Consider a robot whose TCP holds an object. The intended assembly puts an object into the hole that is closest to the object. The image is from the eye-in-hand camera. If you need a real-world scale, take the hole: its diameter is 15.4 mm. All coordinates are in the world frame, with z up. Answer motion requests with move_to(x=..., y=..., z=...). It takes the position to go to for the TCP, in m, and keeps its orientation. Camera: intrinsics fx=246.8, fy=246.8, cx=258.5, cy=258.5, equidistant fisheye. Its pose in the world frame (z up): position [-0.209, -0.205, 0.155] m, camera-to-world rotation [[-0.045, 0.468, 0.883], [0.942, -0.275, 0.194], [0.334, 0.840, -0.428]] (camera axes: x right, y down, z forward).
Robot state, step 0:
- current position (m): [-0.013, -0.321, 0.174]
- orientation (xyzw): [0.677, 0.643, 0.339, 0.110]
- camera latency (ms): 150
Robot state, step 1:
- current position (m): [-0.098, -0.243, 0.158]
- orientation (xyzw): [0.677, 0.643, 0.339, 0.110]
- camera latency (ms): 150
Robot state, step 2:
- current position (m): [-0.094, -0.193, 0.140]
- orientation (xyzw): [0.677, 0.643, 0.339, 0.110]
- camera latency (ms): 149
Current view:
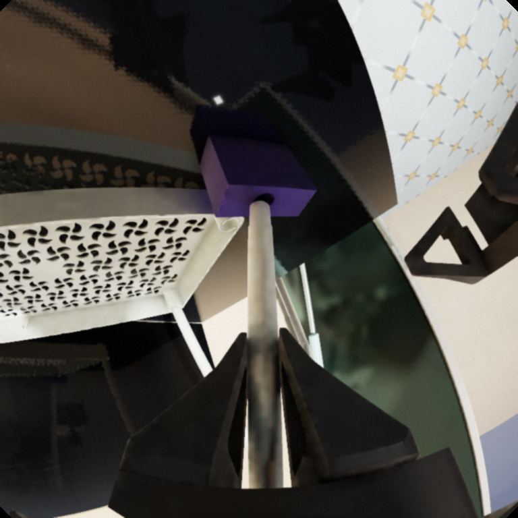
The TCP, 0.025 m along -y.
move_to(x=-0.094, y=-0.218, z=0.140)

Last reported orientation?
[0.677, 0.643, 0.339, 0.110]
